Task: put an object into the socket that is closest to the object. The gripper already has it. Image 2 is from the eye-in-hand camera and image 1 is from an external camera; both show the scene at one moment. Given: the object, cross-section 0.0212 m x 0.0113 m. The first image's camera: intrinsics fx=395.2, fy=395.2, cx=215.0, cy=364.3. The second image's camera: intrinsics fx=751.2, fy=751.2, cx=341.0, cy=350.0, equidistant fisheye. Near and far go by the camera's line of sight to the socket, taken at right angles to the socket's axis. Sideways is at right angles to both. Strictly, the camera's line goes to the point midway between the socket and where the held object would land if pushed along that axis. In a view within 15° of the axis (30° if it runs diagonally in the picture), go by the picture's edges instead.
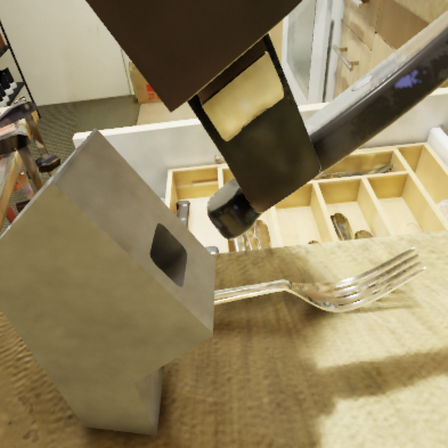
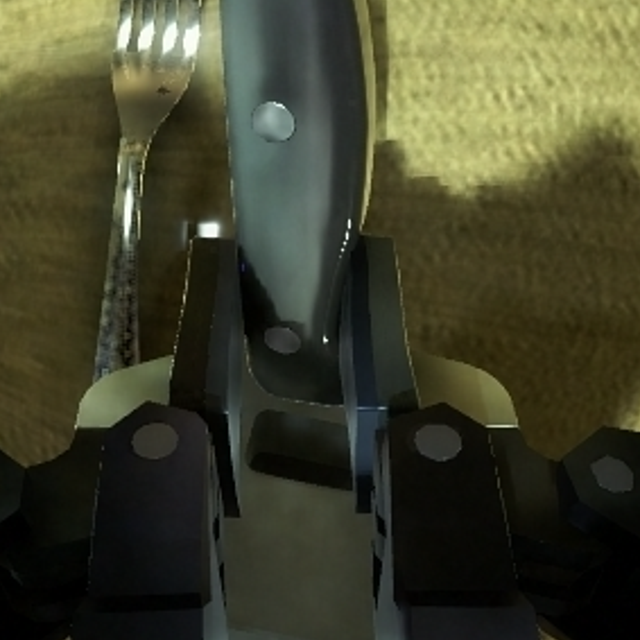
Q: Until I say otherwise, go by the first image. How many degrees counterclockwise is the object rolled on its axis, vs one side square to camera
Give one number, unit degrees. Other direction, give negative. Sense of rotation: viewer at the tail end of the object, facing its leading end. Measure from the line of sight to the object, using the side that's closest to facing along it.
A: 18
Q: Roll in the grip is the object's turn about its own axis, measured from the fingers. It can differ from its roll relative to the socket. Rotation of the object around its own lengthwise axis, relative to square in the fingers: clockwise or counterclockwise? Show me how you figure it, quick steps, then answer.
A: Across its leading end, its midline runs from (204, 210) to (223, 236)
Square in the fingers, that would run from (204, 212) to (222, 234)
So it's rolled about 14° clockwise
=> clockwise
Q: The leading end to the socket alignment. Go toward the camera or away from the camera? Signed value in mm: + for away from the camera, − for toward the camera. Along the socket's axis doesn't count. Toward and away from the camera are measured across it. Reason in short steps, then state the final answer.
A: The first image: leading end at (213, 223), socket at (170, 253)
The second image: leading end at (312, 386), socket at (312, 450)
Let g be the gap along the axis, d the offset away from the first image's camera, and s the offset downward in the first image
s ≈ 1.1 mm
In the first image it looks 17.2 mm out along the axis: 0.91 g + 0.41 d = 17.2
In the second image it looks -2.3 mm across the axis (right is positive): -0.94 d + 0.33 s = -2.3
Solving: g = 17.6 mm, d = 2.8 mm
=> -2.8
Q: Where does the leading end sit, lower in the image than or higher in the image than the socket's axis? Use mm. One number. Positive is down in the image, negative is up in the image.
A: 1.1
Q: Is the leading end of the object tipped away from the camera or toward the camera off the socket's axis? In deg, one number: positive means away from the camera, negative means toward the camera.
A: -9
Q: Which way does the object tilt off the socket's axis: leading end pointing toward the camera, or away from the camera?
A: toward
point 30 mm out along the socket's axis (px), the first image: (241, 197)
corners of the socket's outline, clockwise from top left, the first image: (158, 219), (187, 251), (182, 290), (148, 257)
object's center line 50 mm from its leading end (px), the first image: (356, 116)
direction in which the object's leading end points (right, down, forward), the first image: [-0.81, 0.50, 0.32]
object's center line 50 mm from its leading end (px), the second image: (307, 140)
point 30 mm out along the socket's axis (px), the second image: (332, 353)
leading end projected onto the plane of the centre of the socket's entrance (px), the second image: (302, 439)
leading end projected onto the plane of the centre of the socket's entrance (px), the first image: (174, 254)
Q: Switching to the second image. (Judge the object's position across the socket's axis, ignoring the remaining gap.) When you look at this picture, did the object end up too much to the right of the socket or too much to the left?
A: left
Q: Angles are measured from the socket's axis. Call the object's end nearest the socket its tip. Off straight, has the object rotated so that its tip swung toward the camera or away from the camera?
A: Toward the camera
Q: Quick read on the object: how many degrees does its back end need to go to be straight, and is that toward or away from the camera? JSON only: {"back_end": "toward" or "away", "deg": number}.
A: {"back_end": "toward", "deg": 4}
